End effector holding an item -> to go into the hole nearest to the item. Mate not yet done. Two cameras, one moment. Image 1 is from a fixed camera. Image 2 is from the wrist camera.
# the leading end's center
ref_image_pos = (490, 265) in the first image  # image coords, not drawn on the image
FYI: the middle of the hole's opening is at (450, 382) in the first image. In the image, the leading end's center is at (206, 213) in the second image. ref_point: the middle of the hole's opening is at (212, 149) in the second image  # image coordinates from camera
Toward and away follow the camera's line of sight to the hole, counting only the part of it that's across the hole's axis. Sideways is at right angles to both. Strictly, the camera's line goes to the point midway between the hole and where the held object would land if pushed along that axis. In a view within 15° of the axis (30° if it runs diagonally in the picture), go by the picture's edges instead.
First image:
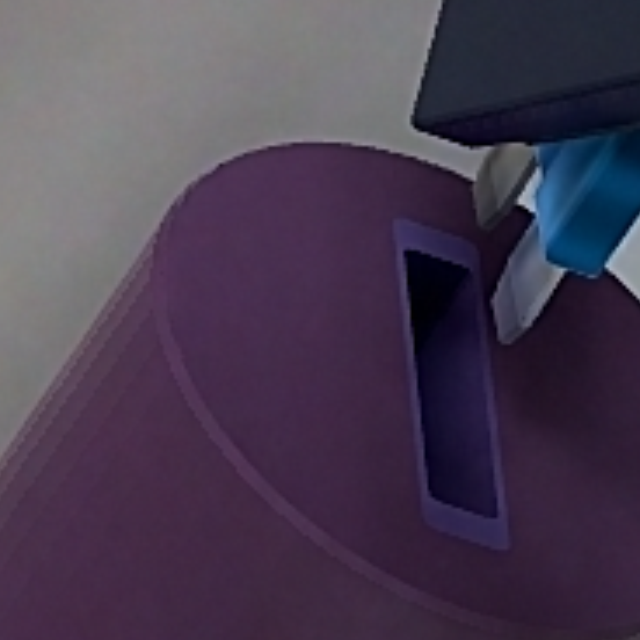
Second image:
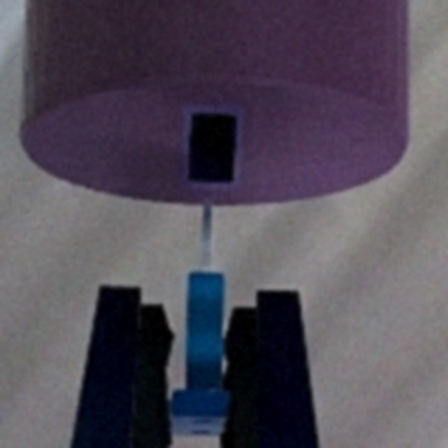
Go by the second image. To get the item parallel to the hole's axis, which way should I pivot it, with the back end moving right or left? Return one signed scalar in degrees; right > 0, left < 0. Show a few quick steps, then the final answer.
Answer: Leading end at (206, 213)
10 mm back along its center line: (204, 325)
If it were straight, that would be at (204, 323)
The difference has a component of 0.0 px right
At about 11.53 px/mm, that's 0.0 / 11.53 = 0.0 mm
Its back end leans asin(0.0 / 10) = 0° that way
=> 0
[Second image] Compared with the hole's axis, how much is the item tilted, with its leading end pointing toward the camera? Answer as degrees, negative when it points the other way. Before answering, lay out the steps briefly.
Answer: If it were straight, the item would be seen about 73° from end-on
It's seen about 79° from end-on
Its back end leans 79 - 73 = 6° away from the camera, so its leading end points toward the camera
=> 6
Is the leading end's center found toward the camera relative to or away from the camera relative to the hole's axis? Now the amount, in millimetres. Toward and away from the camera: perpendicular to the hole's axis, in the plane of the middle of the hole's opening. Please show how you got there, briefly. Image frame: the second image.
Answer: The second image: leading end at (206, 213), hole at (212, 149)
The first image: leading end at (490, 265), hole at (450, 382)
Let g be the gap along the axis, d the offset away from the second image's camera, and s the offset to the right in the second image
s ≈ -0.3 mm
In the second image it looks 5.6 mm out along the axis: 0.95 g + 0.32 d = 5.6
In the first image it looks -1.8 mm across the axis (right is positive): -0.46 d - 0.89 s = -1.8
Solving: g = 4.4 mm, d = 4.5 mm
=> Away, 4.5 mm
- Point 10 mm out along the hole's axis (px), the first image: (544, 251)
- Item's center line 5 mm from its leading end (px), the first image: (535, 193)
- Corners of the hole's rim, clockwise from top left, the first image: (403, 245), (472, 269), (499, 521), (428, 498)
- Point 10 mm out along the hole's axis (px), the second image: (209, 261)
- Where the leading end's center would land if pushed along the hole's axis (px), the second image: (207, 166)
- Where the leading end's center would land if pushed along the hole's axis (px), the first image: (450, 322)
